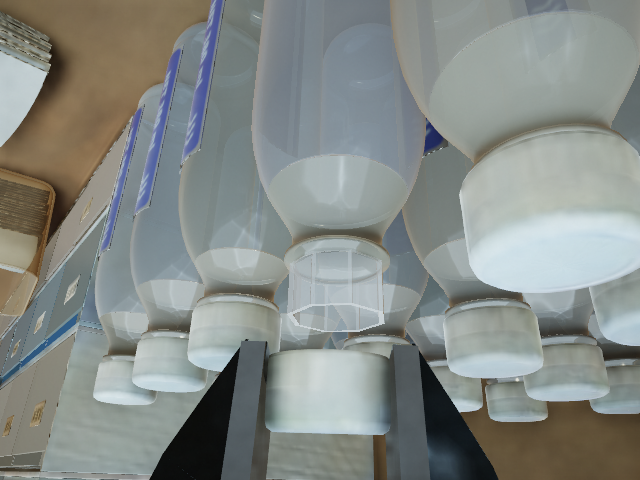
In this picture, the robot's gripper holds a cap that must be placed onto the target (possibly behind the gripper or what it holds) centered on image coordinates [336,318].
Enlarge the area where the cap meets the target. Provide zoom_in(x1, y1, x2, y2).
zoom_in(250, 270, 450, 470)
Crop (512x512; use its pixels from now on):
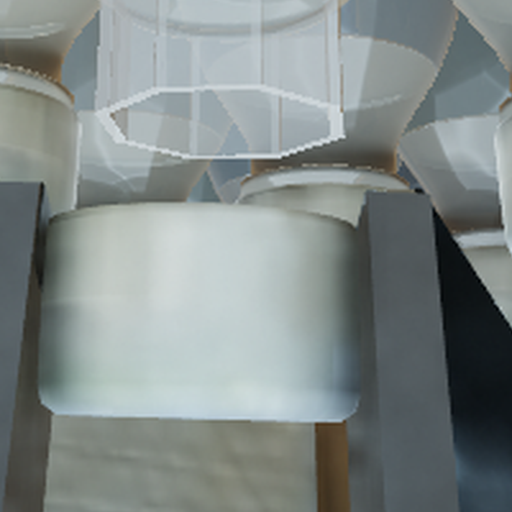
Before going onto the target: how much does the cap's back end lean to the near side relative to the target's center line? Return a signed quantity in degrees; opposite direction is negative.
-5
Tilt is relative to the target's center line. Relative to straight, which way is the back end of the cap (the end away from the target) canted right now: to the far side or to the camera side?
Far side
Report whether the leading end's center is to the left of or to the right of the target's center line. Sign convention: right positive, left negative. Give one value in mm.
-2
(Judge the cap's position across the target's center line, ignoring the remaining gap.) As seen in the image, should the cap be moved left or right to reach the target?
Right
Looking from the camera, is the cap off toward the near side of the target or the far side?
Far side
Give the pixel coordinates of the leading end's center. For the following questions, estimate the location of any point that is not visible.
(201, 227)
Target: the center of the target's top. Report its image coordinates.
(221, 125)
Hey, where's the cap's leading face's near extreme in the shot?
(200, 202)
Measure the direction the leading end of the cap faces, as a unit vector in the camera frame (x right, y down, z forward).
[0.03, -0.93, 0.37]
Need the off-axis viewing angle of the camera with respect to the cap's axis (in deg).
82°
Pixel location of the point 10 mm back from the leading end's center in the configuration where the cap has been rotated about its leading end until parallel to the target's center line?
(199, 328)
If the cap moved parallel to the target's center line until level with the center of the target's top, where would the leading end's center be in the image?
(203, 132)
